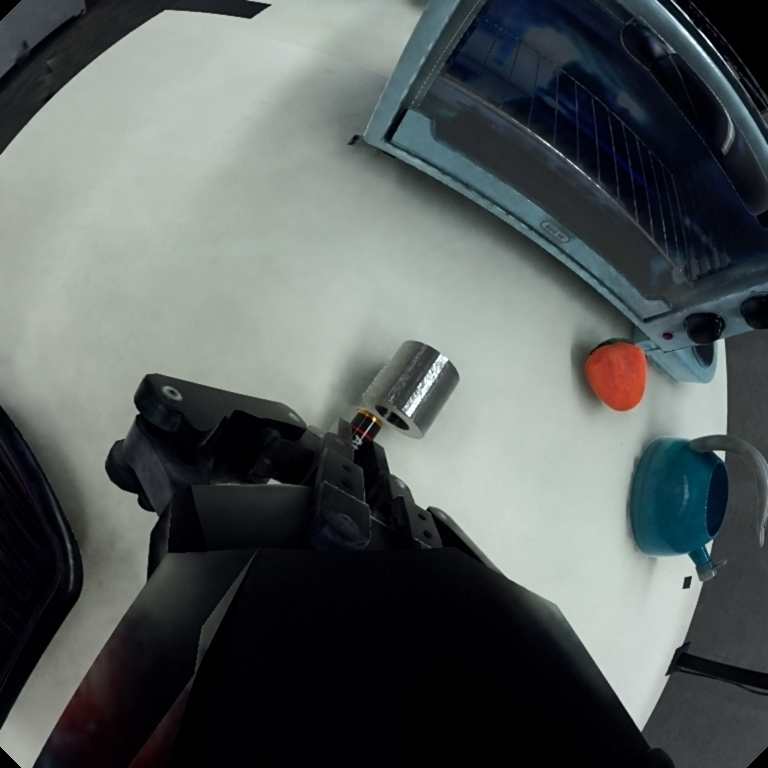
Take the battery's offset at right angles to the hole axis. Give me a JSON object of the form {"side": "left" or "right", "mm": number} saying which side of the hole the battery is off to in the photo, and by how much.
{"side": "left", "mm": 8}
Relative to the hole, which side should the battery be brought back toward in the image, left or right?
Right
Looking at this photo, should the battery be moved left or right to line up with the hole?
It should be moved right.
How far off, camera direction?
4 mm too far from the camera.
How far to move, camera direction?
4 mm toward the camera.
